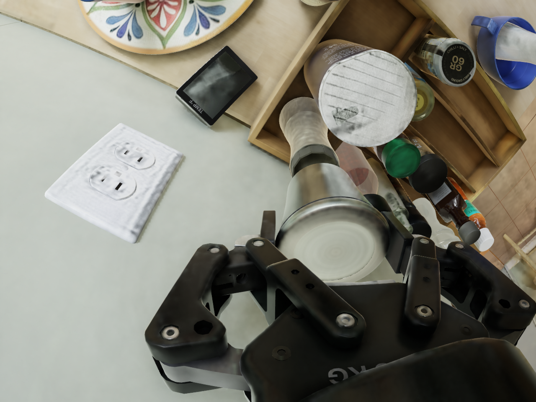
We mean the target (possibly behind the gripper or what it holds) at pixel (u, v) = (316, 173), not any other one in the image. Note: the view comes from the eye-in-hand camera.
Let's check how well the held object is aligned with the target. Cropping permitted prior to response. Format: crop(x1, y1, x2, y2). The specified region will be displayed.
crop(230, 80, 430, 280)
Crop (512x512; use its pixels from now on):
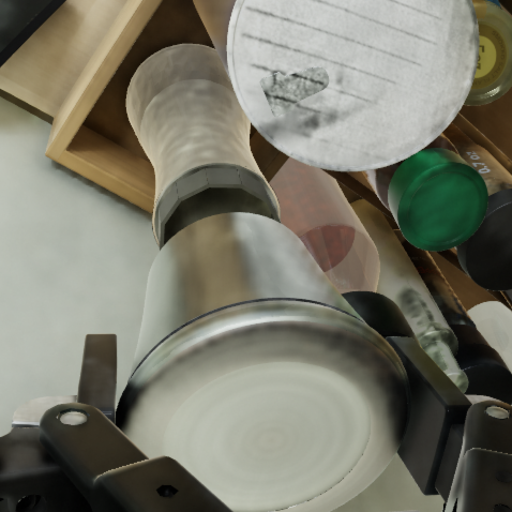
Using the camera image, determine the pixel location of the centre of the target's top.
(220, 238)
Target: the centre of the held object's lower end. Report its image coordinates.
(231, 288)
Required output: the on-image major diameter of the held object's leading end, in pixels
169 px
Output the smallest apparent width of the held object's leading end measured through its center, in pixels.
142 px
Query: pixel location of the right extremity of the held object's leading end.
(314, 270)
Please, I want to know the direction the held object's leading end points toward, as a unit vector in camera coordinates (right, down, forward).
[0.03, -0.56, 0.83]
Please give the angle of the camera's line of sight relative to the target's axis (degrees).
32°
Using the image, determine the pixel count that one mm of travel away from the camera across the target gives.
2.4
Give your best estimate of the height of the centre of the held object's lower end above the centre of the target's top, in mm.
49.9 mm
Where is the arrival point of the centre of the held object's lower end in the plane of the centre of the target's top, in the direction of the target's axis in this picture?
(212, 204)
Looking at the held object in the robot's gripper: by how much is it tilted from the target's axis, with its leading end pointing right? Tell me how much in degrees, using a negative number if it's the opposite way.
-1
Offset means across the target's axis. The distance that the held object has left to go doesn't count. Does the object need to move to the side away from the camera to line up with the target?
Yes
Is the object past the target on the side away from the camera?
No
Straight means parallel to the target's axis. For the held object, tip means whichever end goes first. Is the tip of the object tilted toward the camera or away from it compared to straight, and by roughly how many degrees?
Away from the camera, 2°
